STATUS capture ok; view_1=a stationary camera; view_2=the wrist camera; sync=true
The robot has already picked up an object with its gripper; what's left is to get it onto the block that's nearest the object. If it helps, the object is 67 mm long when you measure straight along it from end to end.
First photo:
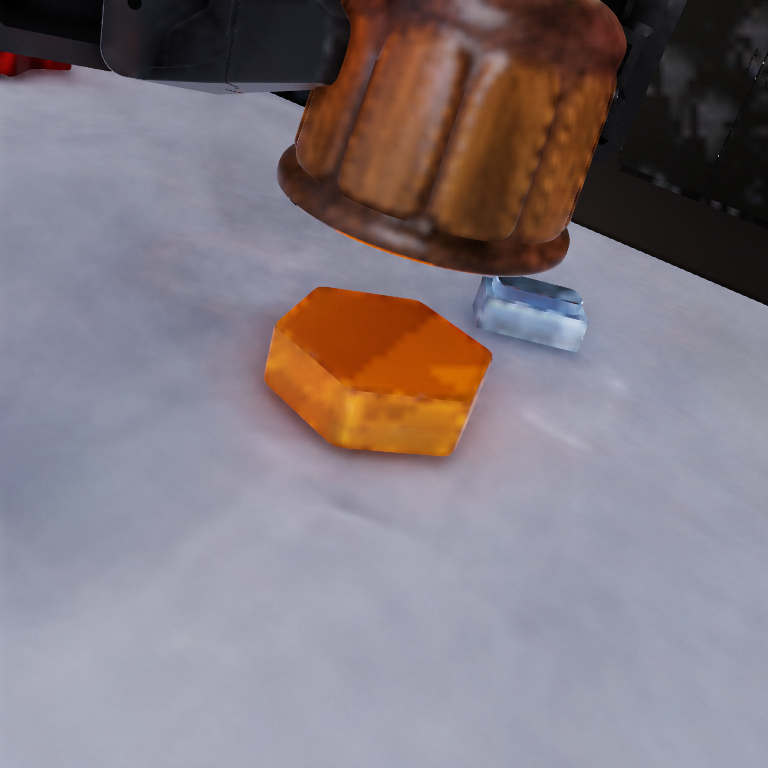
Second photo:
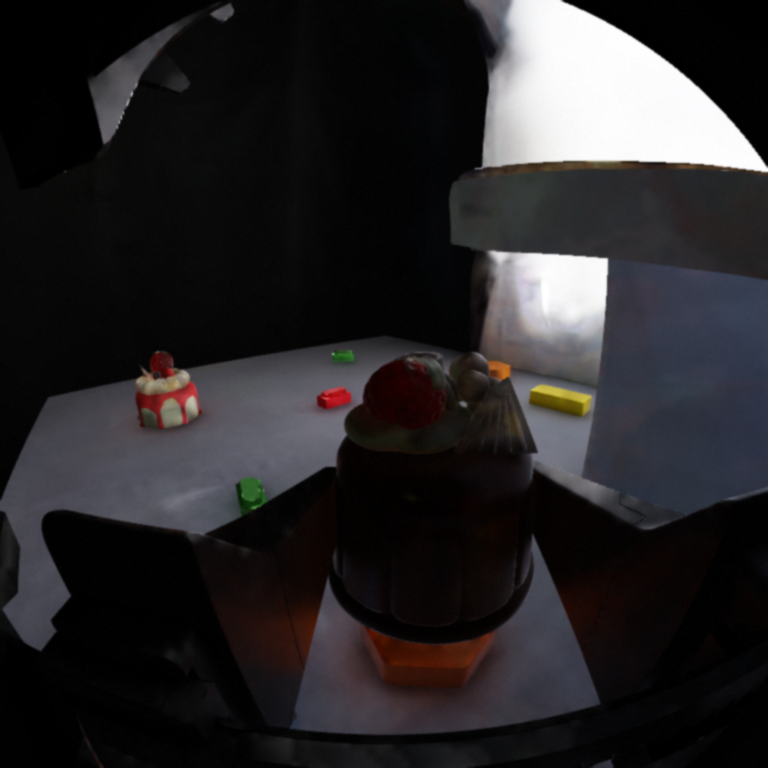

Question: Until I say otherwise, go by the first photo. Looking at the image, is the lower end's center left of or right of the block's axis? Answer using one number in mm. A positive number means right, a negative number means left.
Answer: -0.8
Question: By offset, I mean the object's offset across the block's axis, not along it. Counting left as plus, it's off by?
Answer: 0.8 mm
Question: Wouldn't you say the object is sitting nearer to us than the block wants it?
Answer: No
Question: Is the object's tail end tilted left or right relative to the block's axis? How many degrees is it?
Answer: Right, 1°
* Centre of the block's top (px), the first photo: (388, 338)
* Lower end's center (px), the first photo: (422, 211)
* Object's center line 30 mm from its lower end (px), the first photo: (467, 66)
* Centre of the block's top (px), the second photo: (429, 616)
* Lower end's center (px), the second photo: (432, 566)
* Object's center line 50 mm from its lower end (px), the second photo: (439, 419)
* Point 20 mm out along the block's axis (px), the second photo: (432, 579)
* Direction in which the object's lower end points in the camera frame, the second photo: [0.02, 0.96, 0.28]
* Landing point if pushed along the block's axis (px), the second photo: (427, 623)
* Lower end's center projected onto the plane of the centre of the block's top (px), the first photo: (387, 330)
